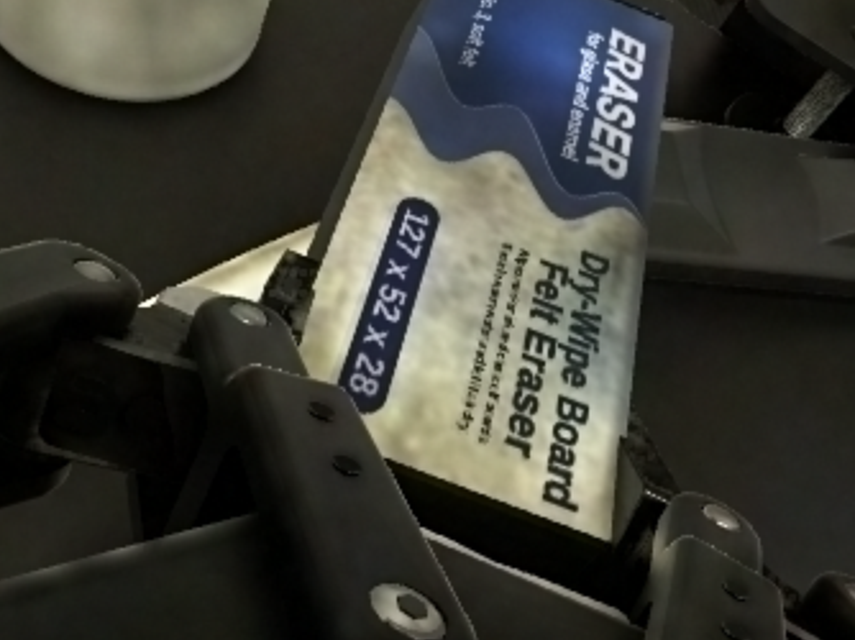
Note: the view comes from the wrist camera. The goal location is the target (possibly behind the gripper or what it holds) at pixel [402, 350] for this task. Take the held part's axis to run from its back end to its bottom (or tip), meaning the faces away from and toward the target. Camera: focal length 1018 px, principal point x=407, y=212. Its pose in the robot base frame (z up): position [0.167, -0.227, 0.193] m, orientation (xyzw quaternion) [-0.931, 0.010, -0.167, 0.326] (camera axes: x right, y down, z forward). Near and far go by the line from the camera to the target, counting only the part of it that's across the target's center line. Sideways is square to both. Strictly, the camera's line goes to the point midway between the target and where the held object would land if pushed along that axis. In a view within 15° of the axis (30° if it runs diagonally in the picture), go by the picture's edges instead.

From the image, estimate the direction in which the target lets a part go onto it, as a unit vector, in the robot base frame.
[0.00, 0.00, -1.00]
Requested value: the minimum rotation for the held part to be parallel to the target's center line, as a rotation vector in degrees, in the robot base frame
[1, 1, 0]
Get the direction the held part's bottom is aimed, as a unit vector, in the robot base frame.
[0.02, -0.01, -1.00]
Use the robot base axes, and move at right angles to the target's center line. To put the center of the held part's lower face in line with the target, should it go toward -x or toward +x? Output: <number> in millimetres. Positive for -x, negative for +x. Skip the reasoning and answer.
0.2
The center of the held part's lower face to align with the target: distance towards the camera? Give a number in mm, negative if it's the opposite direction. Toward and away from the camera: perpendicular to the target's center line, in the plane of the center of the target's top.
0.4
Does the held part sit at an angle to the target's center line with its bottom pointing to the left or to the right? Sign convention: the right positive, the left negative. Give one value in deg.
1.1
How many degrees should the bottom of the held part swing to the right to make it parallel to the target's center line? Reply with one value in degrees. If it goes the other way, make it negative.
-1.1
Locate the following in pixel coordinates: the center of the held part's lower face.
x=453, y=262
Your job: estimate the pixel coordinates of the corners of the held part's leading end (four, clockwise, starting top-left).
x=405, y=24, x=614, y=110, x=527, y=630, x=198, y=504
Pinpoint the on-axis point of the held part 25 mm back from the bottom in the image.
x=498, y=181
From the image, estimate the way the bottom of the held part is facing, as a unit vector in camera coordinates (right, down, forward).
[-0.29, 0.62, 0.73]
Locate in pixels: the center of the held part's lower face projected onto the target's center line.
x=453, y=264
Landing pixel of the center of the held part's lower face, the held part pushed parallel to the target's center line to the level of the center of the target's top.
x=402, y=349
